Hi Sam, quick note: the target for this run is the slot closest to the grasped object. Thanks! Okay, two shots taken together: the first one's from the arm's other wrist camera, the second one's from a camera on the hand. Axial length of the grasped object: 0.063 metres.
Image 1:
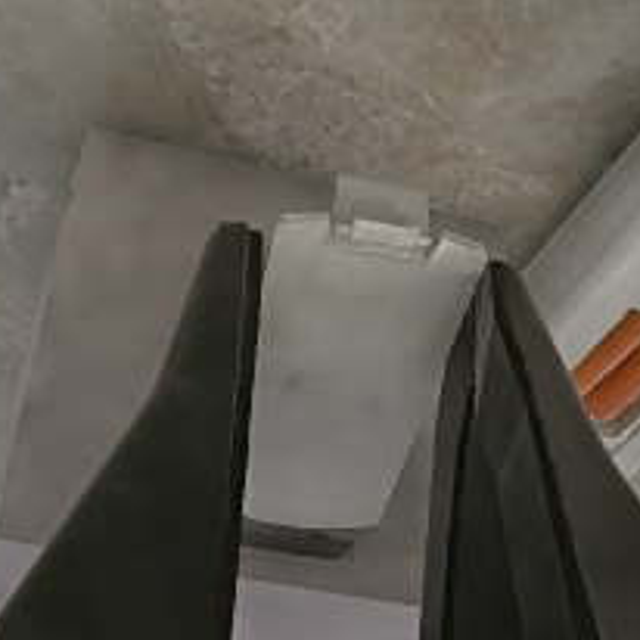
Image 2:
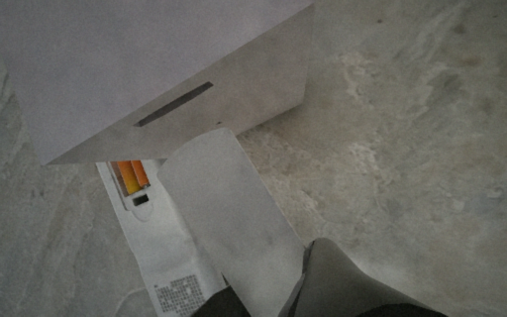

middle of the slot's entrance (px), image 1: (273,537)
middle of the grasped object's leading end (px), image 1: (292,518)
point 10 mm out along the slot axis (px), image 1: (292,513)
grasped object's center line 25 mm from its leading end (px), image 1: (324,417)
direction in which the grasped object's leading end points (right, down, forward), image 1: [-0.20, 0.74, 0.64]
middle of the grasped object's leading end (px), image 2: (185,144)
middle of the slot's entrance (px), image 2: (171,106)
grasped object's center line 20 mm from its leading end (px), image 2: (226,206)
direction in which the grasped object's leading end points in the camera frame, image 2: [-0.54, -0.84, -0.06]
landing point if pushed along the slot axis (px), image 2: (169,104)
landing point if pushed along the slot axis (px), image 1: (269,547)
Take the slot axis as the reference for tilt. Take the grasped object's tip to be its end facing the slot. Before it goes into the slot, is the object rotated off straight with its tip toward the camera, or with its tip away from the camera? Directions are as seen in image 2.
It's rotated with its tip toward the camera.
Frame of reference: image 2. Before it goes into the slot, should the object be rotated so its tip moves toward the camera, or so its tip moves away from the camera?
It should be rotated so its tip moves away from the camera.
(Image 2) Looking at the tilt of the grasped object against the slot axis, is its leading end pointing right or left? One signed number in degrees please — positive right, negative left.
-11
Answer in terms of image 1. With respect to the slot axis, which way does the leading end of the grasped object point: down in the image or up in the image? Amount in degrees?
9° down
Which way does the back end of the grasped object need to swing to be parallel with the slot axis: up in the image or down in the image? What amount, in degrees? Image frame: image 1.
9° down
